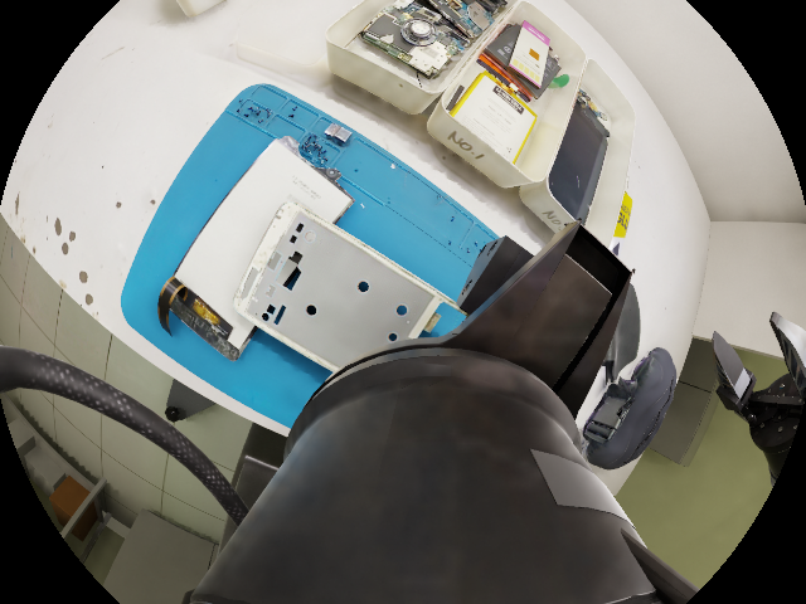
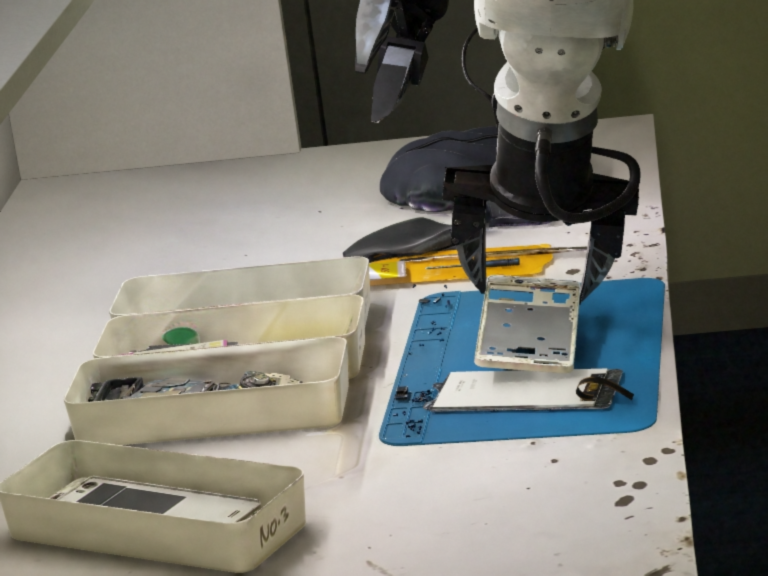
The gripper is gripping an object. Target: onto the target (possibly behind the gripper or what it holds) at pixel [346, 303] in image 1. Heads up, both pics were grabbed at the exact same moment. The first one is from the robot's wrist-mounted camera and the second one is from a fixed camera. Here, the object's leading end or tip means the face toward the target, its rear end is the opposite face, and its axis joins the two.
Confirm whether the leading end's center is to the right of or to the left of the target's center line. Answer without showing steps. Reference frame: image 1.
Right
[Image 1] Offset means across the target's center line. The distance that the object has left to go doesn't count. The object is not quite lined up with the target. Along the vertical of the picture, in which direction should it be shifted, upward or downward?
Upward
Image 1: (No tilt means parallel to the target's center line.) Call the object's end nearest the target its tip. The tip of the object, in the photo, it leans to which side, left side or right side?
right
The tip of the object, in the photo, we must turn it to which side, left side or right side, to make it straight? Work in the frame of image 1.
left
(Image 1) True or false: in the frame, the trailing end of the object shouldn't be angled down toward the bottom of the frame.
True
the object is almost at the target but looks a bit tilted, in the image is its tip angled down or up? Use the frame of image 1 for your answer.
its tip is angled up.
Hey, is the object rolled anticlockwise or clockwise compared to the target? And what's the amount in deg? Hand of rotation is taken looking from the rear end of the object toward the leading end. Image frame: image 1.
Anticlockwise, 1 deg
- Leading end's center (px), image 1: (362, 318)
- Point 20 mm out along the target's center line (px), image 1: (348, 307)
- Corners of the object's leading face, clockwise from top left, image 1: (288, 197), (494, 328), (429, 416), (232, 306)
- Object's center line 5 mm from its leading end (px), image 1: (362, 320)
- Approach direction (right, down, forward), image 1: [-0.26, -0.13, 0.96]
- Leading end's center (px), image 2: (529, 325)
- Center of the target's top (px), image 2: (529, 355)
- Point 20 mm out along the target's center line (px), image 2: (526, 331)
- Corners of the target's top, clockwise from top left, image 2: (421, 293), (665, 276), (657, 429), (374, 446)
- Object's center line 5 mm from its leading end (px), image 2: (529, 319)
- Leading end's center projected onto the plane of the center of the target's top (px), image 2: (531, 350)
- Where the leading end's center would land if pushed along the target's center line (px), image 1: (358, 312)
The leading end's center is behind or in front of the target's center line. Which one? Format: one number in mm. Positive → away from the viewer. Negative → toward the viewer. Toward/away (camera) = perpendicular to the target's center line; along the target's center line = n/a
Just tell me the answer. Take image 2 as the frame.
10.3
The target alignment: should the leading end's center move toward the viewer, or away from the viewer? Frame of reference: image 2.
Toward
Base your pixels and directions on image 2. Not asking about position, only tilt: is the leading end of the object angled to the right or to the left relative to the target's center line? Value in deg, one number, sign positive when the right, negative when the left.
-9
